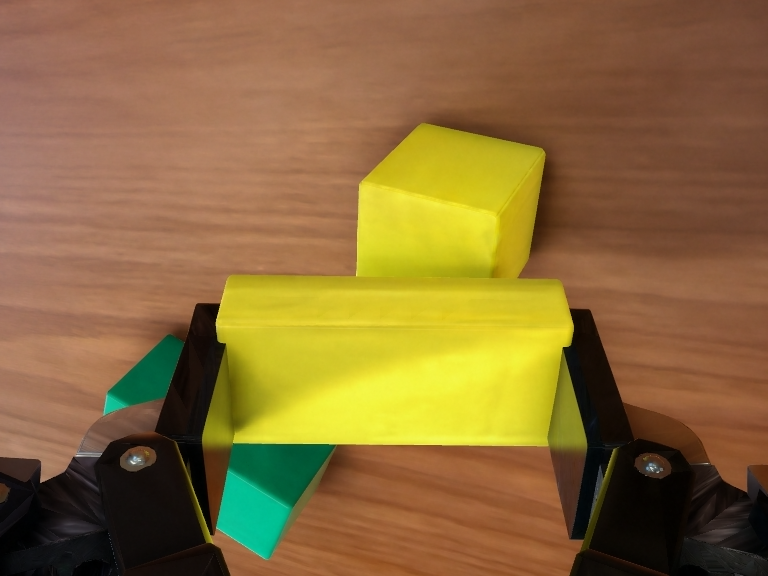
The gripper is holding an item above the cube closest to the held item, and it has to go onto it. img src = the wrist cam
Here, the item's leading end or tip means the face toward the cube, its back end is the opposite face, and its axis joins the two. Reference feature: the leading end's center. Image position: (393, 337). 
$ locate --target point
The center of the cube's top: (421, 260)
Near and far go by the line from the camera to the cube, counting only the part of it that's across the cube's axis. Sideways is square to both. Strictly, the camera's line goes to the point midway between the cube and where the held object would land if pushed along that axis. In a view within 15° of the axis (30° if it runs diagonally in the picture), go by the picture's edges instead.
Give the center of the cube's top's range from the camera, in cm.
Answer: 17.4 cm
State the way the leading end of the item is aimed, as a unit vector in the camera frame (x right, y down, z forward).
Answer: [0.00, -0.58, 0.82]
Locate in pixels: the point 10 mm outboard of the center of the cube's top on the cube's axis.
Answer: (400, 286)
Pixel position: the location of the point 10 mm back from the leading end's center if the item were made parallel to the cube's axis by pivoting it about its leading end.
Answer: (370, 368)
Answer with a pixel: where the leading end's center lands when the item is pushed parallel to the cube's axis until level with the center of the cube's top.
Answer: (421, 297)
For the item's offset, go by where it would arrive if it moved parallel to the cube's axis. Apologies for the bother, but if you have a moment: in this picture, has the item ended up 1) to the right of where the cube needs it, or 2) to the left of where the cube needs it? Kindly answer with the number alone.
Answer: 1
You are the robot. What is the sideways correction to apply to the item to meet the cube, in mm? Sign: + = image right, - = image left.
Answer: -4.4 mm
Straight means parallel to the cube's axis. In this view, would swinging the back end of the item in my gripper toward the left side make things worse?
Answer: No
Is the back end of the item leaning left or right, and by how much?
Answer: Right, 21.6°
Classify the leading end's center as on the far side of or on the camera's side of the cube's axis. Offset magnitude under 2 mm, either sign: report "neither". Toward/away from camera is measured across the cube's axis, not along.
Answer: far side
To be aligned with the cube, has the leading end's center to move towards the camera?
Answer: yes
